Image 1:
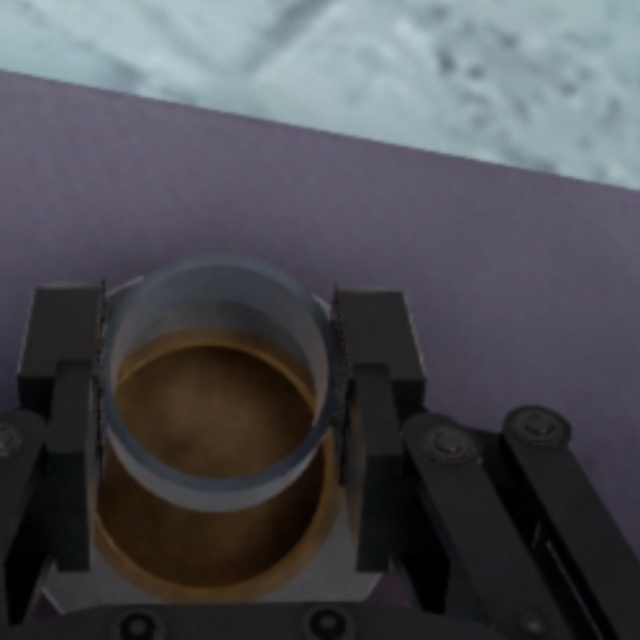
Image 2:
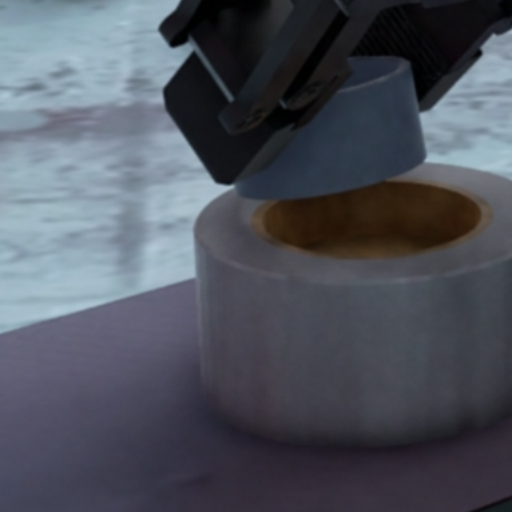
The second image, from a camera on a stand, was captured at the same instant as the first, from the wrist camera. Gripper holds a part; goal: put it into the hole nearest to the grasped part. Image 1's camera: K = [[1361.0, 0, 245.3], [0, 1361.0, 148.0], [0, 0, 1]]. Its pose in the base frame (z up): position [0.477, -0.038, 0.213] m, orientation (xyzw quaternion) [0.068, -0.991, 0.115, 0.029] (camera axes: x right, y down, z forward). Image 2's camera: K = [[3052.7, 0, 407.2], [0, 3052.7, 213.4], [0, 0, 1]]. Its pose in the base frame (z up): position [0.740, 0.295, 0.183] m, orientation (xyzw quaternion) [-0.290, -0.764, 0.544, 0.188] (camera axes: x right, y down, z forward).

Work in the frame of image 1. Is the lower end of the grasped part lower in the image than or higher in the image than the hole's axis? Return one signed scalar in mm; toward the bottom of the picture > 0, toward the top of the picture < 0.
-9
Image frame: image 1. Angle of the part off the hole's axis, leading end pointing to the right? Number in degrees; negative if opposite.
1.0
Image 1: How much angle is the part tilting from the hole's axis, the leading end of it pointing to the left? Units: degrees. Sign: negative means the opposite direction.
-1.0
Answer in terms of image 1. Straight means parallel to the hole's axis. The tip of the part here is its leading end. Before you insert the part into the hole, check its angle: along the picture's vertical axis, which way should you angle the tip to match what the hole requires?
Up
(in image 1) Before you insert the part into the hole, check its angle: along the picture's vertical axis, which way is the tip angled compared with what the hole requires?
Down
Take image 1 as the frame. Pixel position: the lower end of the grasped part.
[215, 396]
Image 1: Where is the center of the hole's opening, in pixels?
[210, 464]
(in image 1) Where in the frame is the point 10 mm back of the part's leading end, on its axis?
[218, 377]
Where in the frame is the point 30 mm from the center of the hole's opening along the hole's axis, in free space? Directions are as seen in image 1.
[222, 465]
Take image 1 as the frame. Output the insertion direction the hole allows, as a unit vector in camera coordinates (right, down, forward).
[-0.07, 0.22, 0.97]
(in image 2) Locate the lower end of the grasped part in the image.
[330, 172]
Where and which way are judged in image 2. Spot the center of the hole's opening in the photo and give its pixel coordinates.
[372, 216]
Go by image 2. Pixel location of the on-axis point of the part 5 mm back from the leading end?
[324, 140]
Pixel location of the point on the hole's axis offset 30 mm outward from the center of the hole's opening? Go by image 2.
[365, 24]
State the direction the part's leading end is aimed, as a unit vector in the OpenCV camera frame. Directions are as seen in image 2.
[0.18, 0.96, 0.22]
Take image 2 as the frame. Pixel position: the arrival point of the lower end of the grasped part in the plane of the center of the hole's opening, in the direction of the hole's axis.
[332, 204]
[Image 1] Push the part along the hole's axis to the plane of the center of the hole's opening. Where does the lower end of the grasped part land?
[213, 398]
